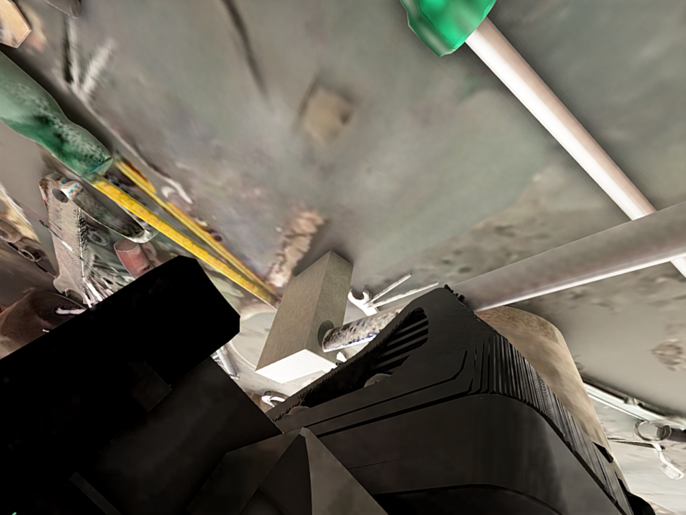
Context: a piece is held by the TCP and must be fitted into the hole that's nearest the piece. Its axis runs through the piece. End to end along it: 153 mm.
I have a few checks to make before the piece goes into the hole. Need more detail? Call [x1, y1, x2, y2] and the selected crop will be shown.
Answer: [300, 280, 400, 380]
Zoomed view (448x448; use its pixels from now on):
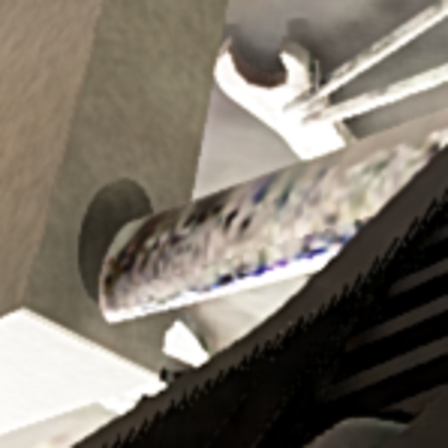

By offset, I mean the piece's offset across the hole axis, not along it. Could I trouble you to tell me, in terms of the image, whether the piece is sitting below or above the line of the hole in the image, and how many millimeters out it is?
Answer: Below, 3.7 mm

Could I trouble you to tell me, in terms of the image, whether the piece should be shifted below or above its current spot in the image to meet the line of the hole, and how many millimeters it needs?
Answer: Above, 3.7 mm

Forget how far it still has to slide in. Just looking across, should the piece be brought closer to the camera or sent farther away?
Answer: farther away

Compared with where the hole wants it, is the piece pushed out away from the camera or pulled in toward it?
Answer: Pulled in

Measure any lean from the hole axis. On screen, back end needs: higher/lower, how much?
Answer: Higher, 3.4°

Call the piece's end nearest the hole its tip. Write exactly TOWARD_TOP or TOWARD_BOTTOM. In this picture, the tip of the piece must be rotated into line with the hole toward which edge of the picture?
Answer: TOWARD_BOTTOM

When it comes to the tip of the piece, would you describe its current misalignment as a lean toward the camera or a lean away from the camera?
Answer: Away

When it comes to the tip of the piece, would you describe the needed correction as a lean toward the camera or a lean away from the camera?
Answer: Toward
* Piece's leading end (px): (121, 271)
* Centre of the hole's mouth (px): (117, 240)
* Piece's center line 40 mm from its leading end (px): (334, 205)
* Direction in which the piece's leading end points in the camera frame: [-0.58, 0.38, 0.72]
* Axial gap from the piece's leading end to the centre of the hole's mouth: 1.4 mm
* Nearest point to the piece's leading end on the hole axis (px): (124, 237)
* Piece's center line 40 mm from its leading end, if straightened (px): (350, 171)
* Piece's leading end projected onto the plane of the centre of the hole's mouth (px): (115, 274)
